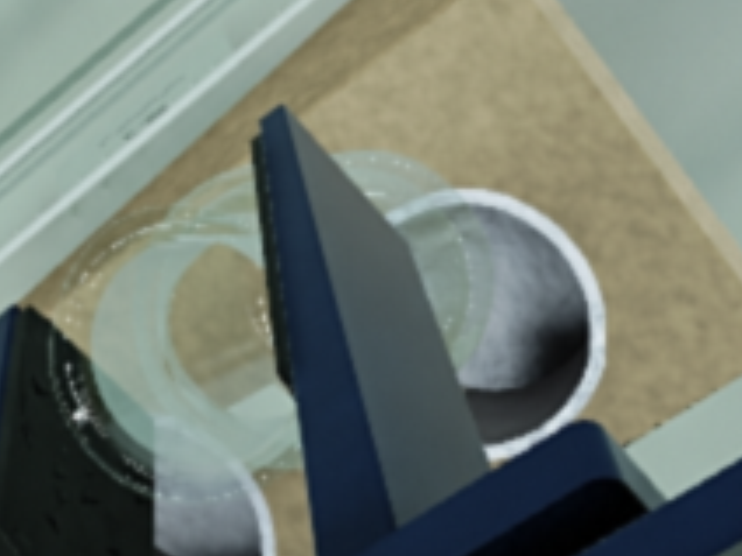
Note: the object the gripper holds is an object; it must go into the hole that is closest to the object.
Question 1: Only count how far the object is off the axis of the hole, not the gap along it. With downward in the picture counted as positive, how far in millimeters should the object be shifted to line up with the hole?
+11.4 mm
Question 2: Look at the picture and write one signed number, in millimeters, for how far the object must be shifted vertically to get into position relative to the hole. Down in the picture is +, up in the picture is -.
+11.4 mm
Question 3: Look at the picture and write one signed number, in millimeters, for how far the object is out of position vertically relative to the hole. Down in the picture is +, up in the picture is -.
-11.4 mm
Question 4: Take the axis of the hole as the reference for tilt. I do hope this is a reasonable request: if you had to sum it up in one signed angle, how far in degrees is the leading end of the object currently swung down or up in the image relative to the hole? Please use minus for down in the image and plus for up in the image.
-6°
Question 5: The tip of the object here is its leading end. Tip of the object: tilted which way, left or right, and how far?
4° to the right
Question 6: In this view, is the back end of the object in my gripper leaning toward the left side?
Yes
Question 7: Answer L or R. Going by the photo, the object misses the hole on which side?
L
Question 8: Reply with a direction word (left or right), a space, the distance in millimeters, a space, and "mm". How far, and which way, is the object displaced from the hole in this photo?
left 14.6 mm
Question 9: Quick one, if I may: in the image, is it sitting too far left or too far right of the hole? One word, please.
left
